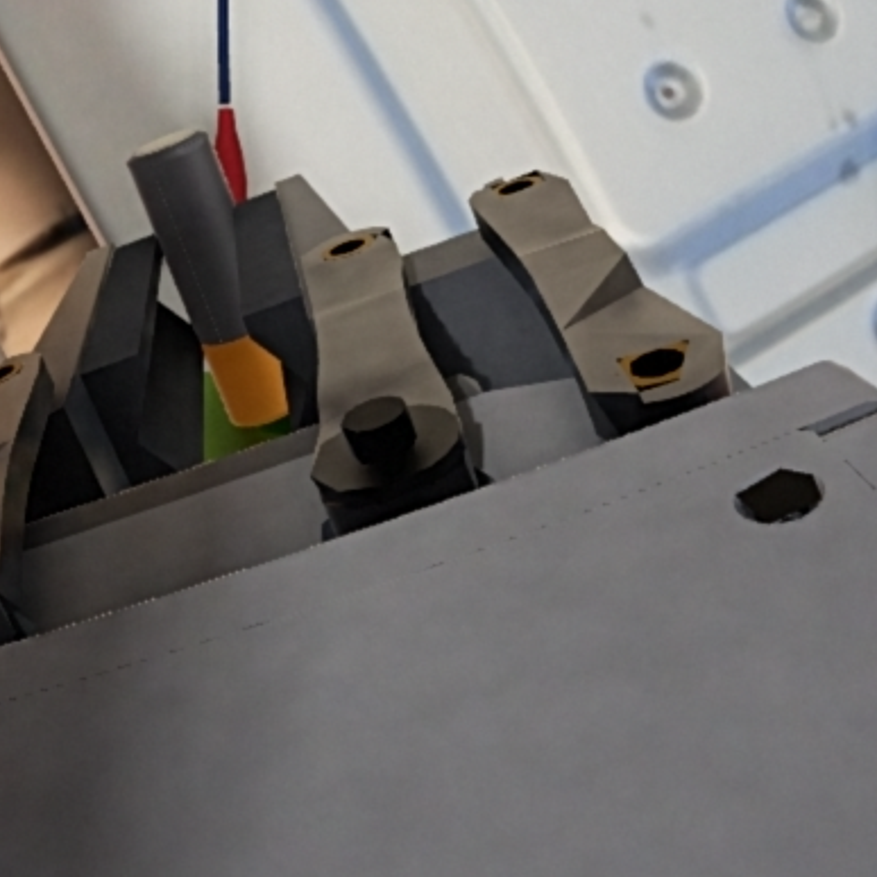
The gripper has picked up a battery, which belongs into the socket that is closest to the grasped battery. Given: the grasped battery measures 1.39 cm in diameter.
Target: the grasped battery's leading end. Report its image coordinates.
[272, 414]
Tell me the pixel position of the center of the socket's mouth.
[296, 404]
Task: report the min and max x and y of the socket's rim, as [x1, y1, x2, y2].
[249, 376, 343, 434]
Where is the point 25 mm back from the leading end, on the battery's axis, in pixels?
[220, 284]
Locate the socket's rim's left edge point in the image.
[250, 419]
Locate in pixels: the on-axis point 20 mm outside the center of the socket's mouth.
[264, 307]
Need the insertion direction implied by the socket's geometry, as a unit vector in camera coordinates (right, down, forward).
[0.29, 0.81, 0.50]
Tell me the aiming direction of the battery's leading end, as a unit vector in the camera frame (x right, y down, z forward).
[0.35, 0.87, 0.36]
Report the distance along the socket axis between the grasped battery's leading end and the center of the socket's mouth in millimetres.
1.1 mm
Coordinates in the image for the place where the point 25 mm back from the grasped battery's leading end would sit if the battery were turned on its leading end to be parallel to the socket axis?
[229, 290]
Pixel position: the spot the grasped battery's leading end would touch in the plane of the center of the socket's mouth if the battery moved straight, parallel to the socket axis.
[273, 419]
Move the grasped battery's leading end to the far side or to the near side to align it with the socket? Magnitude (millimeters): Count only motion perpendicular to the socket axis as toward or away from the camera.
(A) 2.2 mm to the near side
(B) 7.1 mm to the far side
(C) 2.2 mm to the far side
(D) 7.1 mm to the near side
C
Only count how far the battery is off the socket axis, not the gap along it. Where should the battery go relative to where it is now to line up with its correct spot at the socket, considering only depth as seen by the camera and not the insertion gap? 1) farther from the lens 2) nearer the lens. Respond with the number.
1
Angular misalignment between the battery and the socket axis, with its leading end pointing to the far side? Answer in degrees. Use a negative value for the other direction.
-9
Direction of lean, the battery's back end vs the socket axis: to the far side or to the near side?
Far side
